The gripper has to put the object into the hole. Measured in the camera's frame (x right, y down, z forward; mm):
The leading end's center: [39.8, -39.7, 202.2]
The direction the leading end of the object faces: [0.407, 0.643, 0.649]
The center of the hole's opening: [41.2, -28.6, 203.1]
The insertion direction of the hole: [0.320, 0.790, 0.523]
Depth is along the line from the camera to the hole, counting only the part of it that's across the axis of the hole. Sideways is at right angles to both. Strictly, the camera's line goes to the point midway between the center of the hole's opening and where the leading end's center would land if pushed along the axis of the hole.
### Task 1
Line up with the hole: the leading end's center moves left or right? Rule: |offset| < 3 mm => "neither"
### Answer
neither
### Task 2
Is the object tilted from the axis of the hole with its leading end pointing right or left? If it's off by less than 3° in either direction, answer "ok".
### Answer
Right
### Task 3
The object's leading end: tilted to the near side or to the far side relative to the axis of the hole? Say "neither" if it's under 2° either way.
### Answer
Far side
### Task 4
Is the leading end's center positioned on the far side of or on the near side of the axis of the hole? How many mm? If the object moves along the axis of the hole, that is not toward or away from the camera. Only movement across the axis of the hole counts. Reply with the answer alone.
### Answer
Far side, 5.5 mm
